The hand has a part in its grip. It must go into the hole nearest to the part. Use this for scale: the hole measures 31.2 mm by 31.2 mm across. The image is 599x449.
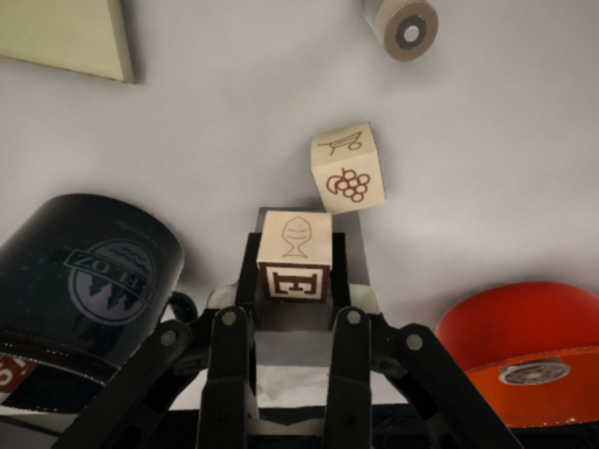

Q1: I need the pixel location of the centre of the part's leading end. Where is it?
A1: [297, 275]
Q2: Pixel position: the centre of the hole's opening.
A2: [314, 275]
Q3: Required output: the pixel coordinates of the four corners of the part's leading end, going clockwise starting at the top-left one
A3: [271, 250], [328, 253], [328, 304], [263, 300]
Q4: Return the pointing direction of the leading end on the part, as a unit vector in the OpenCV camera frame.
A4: [0.01, 0.70, 0.71]
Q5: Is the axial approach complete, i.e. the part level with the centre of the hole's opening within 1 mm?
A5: yes
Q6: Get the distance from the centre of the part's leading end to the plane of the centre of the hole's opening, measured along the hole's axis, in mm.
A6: 0.7
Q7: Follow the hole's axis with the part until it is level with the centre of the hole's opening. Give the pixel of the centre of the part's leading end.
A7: [297, 276]
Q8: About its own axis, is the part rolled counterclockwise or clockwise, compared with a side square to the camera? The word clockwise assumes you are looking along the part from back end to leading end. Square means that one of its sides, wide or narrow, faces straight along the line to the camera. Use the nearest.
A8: clockwise
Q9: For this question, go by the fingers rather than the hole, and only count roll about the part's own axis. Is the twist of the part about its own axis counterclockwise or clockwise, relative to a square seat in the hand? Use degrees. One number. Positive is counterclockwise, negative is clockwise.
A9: -2
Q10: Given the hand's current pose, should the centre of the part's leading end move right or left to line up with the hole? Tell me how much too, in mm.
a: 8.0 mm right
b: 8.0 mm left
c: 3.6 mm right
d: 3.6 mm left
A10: a
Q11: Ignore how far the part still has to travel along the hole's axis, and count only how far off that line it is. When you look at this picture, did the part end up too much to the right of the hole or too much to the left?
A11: left
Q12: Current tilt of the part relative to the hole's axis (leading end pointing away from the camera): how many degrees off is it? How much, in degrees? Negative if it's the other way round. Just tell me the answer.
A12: 1
